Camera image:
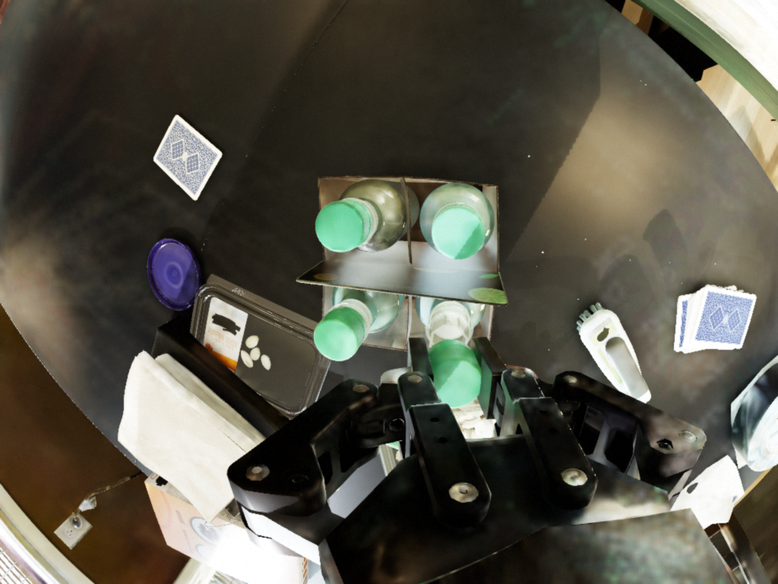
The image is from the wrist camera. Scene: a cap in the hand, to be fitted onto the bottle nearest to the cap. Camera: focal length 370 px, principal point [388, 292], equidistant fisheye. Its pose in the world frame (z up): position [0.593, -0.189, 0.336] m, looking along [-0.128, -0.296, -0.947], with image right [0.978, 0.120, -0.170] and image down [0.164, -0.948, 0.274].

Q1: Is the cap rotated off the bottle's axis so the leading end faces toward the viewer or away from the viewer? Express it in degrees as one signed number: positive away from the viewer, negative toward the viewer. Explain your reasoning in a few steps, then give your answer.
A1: If it were straight, the cap would be seen about 27° from end-on
It's seen about 27° from end-on
Its back end leans 27 - 27 = 0°
So: 0
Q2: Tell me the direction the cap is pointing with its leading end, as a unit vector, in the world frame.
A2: [-0.15, -0.04, -0.99]
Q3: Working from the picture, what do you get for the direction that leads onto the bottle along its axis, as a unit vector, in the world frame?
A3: [0.00, 0.00, -1.00]
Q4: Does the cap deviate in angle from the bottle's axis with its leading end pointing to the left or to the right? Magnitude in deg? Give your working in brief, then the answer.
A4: Leading end at [448, 363]
10 mm back along its center line: [452, 373]
If it were straight, that would be at [448, 374]
The difference has a component of 3.6 px to the right
At about 2.28 px/mm, that's 3.6 / 2.28 = 1.6 mm
Its back end leans asin(1.6 / 10) = 9° that way, so its leading end points to the left
So: Left, 9°
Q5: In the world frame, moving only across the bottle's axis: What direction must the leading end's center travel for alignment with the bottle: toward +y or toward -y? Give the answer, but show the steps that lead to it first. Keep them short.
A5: Move to the right ≈ -0.7 mm, along [0.99, 0.14, 0.00]
Move away from the viewer ≈ -3.2 mm, along [0.14, -0.99, 0.00]
y: -0.7 × 0.14 + -3.2 × -0.99 = 3.1 mm
So: +y
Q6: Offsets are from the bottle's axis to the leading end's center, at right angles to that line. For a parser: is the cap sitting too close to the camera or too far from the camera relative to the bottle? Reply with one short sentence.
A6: It is too far from the camera.
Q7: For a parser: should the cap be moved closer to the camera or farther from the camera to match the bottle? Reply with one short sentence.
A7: It should be moved closer to the camera.
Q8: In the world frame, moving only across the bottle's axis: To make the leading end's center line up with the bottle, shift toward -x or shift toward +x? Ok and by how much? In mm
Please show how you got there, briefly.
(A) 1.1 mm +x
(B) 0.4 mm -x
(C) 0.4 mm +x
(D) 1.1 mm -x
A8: Move to the right ≈ -0.7 mm, along [0.99, 0.14, 0.00]
Move away from the viewer ≈ -3.2 mm, along [0.14, -0.99, 0.00]
x: -0.7 × 0.99 + -3.2 × 0.14 = -1.1 mm
So: D
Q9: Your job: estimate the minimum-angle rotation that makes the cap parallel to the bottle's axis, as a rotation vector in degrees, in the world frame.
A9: [2, -9, 0]
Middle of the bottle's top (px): [448, 342]
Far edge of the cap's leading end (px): [447, 386]
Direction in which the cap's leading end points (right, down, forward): [0.01, -0.26, 0.97]
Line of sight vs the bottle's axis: 24°
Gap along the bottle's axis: 17.0 mm
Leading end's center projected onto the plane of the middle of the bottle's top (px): [449, 348]
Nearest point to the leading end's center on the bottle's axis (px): [447, 357]
